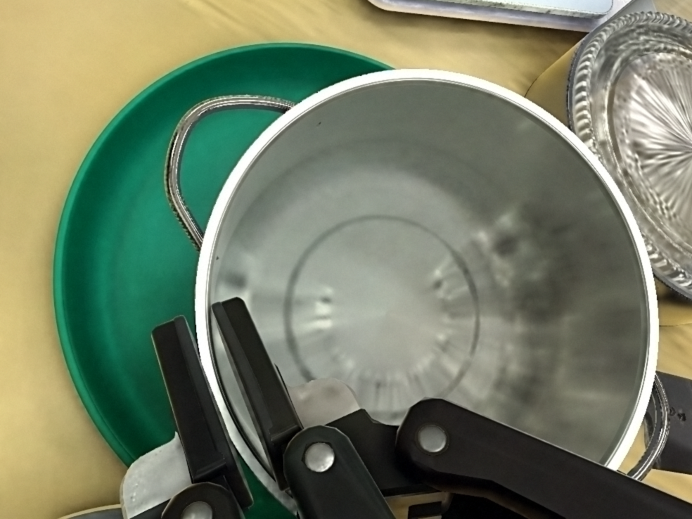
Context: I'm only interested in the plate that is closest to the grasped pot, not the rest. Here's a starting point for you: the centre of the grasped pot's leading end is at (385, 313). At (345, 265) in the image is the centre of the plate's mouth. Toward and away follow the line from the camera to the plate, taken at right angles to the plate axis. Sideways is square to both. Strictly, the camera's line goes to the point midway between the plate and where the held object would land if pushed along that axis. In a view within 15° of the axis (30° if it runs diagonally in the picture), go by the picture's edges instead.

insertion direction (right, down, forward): [-0.36, 0.28, 0.89]
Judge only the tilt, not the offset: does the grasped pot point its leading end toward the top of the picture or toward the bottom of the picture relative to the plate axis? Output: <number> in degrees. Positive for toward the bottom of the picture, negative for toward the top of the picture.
-1
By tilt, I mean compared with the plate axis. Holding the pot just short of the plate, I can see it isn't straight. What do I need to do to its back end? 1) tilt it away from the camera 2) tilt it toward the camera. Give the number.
1
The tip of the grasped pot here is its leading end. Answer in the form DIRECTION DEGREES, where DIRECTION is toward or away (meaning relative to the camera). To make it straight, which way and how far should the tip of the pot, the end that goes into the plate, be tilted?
toward 9
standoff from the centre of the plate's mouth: 10 mm
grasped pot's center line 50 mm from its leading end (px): (443, 298)
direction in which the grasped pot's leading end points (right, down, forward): [-0.25, 0.19, 0.95]
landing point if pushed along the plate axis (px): (374, 318)
